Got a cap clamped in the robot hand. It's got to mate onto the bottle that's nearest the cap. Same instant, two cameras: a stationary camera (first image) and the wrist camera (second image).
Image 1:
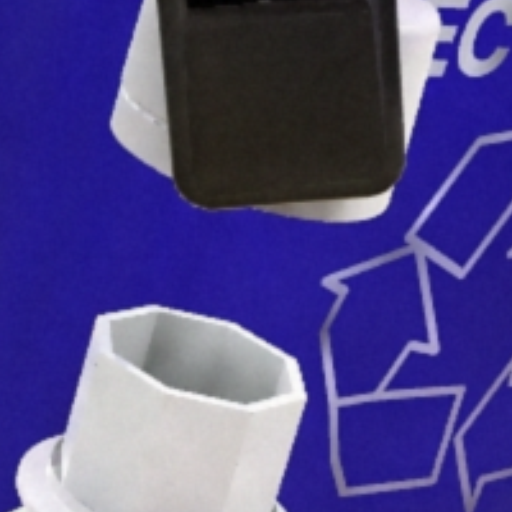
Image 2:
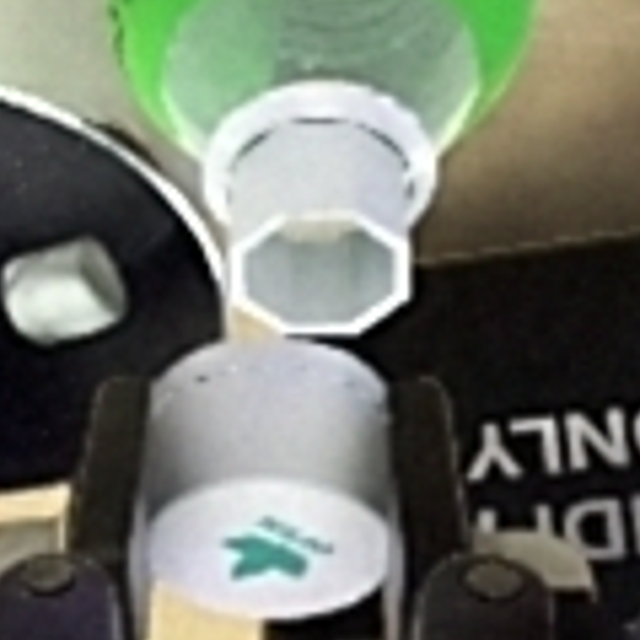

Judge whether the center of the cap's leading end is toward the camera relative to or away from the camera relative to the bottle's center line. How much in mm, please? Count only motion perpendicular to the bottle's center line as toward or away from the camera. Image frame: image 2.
2 mm toward

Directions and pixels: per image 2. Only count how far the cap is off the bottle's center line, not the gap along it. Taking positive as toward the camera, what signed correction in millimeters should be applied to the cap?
-2 mm

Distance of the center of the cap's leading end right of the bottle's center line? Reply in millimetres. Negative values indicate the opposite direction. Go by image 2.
-6
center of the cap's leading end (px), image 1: (248, 163)
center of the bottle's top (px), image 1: (200, 356)
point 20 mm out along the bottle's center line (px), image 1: (248, 189)
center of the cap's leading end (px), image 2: (269, 414)
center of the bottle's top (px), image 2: (318, 275)
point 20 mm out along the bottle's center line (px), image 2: (319, 393)
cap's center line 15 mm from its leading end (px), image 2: (268, 515)
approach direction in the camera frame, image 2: [0.06, -0.81, 0.59]
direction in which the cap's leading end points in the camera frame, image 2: [0.05, -0.81, 0.58]
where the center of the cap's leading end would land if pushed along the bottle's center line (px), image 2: (272, 266)
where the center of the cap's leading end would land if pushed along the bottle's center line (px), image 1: (187, 375)

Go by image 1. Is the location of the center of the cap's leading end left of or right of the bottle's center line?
left

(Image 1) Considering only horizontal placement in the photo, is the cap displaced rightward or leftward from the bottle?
It's displaced leftward.
